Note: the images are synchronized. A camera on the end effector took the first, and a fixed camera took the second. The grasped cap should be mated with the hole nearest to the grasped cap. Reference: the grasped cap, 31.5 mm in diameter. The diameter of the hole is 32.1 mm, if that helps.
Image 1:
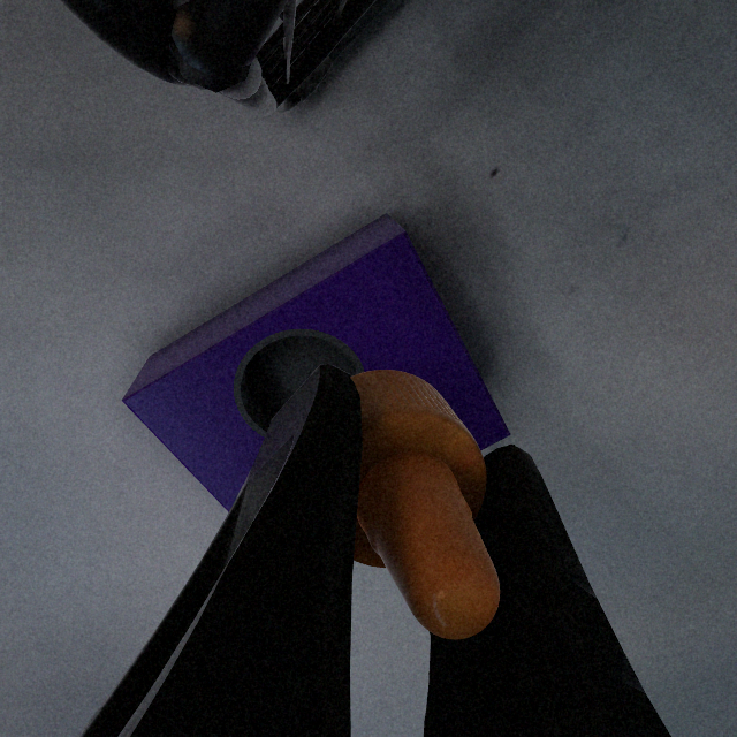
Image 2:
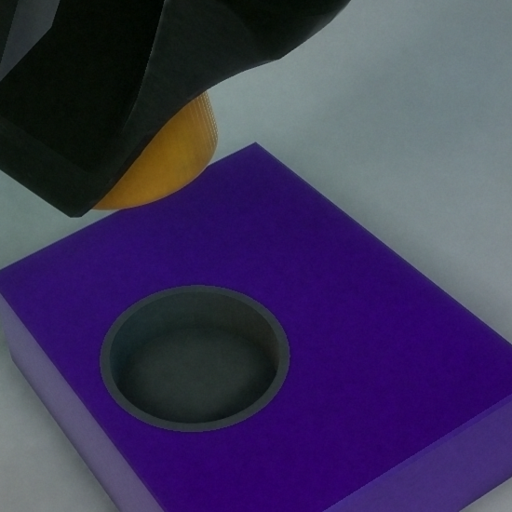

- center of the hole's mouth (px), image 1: x=301, y=390
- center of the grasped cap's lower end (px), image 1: x=377, y=442
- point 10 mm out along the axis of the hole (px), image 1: x=302, y=409
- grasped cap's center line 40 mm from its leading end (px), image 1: x=450, y=583
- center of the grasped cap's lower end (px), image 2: x=130, y=154
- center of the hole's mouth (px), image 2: x=193, y=353
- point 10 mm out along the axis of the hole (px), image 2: x=189, y=318
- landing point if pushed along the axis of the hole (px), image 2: x=151, y=298
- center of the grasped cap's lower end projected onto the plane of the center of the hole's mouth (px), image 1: x=357, y=363
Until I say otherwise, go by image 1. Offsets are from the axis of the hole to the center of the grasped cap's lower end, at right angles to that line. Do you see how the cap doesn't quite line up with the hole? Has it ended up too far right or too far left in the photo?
It's ended up too far right.
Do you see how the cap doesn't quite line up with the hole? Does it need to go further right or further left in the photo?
It needs to go further left.
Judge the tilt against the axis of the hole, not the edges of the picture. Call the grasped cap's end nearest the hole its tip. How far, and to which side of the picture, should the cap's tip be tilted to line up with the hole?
5° to the right
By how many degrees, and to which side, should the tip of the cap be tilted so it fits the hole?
5° to the right
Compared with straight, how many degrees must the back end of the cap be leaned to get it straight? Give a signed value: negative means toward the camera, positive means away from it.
+6°
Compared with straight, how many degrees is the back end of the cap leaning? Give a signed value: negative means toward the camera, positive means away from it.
-6°
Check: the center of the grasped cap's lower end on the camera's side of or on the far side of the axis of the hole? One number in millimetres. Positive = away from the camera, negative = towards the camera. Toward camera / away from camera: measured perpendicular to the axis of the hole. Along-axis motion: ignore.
-6
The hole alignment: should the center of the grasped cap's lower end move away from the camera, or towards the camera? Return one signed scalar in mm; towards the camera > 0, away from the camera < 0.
-6
